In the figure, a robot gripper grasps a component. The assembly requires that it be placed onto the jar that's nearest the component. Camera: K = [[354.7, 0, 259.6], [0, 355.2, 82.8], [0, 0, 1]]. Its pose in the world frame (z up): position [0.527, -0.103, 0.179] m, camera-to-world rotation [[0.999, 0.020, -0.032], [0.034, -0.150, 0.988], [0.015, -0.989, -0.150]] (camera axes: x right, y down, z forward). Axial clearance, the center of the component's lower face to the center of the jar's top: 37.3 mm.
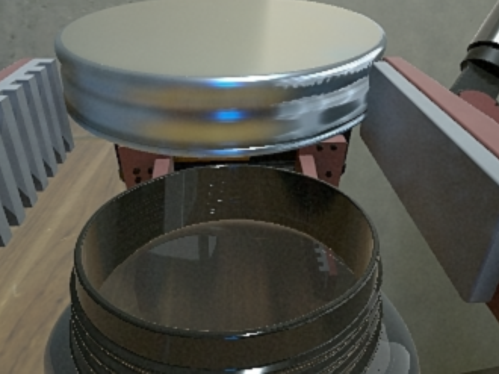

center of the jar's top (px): (231, 217)
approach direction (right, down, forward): [-0.01, 0.99, 0.15]
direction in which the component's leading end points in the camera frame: [-0.01, 0.92, 0.40]
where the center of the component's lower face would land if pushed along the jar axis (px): (229, 197)
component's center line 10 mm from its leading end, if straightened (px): (230, 39)
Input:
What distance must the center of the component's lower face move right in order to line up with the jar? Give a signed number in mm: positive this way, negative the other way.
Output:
+0.5
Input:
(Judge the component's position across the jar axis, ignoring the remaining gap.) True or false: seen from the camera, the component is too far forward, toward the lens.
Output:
False
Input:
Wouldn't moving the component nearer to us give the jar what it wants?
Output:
Yes
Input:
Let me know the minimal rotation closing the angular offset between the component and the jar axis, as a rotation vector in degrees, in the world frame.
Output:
[-15, 0, 0]
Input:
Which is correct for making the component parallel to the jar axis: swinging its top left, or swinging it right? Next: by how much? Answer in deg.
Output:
1.2° right
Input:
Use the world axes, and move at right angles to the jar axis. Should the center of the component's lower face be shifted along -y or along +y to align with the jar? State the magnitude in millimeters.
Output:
11.0 mm -y
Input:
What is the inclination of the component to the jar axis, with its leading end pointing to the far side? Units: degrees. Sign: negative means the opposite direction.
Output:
+14.7
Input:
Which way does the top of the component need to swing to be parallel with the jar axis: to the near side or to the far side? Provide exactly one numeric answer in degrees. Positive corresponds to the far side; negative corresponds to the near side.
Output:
+14.7
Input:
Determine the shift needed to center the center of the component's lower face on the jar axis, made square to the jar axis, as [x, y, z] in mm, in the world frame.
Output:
[1.8, -11.0, 0.0]
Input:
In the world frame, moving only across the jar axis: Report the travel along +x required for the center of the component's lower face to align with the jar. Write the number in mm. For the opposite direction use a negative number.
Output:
+1.8
